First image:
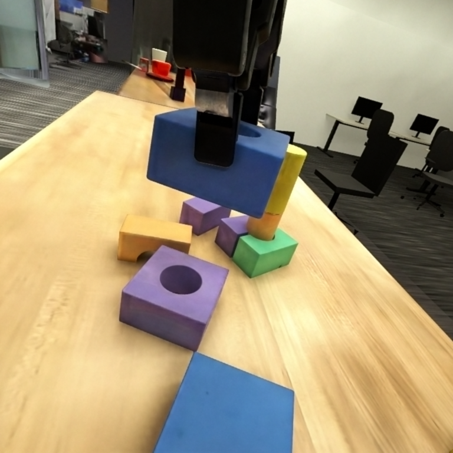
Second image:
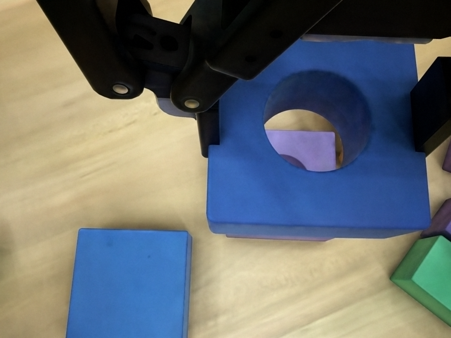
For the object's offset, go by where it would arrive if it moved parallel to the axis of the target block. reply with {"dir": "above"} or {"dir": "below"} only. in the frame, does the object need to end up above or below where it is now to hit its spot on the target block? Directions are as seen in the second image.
{"dir": "above"}
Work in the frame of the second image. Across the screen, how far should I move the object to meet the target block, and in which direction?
6.4 mm to the right
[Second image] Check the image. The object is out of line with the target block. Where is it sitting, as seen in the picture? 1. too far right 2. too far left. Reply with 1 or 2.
2
